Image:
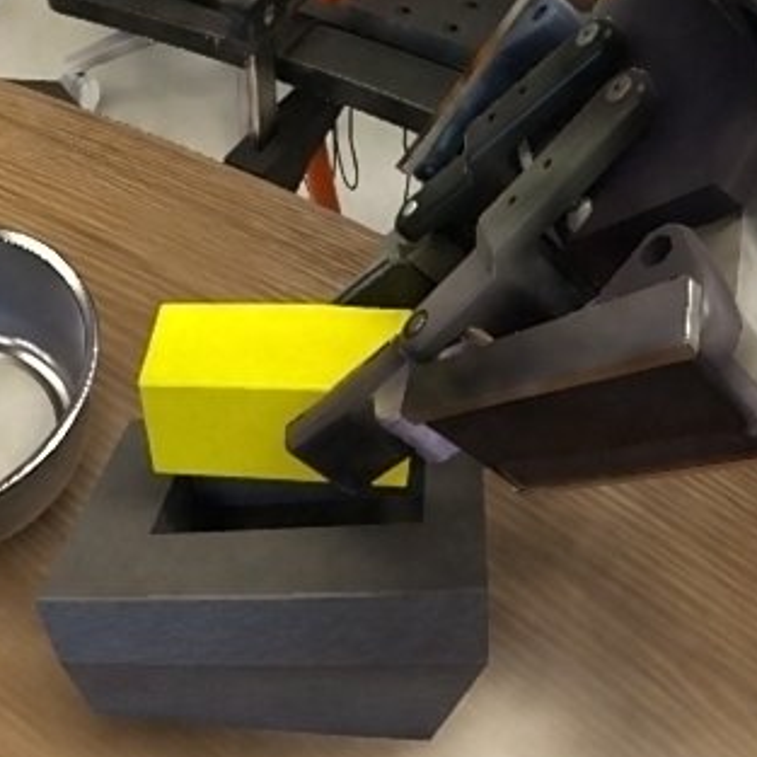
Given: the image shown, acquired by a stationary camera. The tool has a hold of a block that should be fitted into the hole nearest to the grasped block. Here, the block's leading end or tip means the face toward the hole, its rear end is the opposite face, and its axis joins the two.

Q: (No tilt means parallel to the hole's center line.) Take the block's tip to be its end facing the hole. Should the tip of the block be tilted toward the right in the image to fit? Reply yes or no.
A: yes
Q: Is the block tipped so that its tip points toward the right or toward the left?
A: Its tip points toward the left.
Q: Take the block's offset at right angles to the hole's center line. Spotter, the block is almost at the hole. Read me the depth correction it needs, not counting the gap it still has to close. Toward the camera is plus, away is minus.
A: +5.9 mm
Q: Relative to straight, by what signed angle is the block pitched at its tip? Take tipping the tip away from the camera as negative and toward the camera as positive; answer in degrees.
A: -14°
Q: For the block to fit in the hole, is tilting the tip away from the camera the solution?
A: No
